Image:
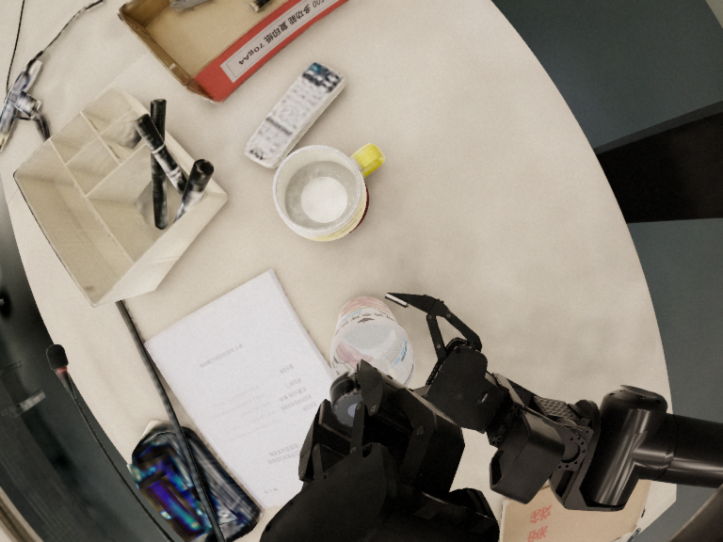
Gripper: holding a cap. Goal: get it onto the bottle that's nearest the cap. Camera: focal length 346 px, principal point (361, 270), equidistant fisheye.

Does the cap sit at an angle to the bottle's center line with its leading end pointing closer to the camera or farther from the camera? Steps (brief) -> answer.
If it were straight, the cap would be seen about 24° from end-on
It's seen about 39° from end-on
Its tail end leans 39 - 24 = 15° farther from the camera, so its leading end points closer to the camera
So: Closer

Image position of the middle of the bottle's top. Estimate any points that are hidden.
(377, 385)

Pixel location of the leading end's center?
(355, 389)

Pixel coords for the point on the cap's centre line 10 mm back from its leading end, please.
(356, 399)

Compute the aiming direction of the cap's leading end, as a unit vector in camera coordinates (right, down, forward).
[-0.10, -0.32, 0.94]

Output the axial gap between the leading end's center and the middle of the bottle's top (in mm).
6.3

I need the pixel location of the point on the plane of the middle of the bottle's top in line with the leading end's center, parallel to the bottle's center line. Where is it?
(354, 385)
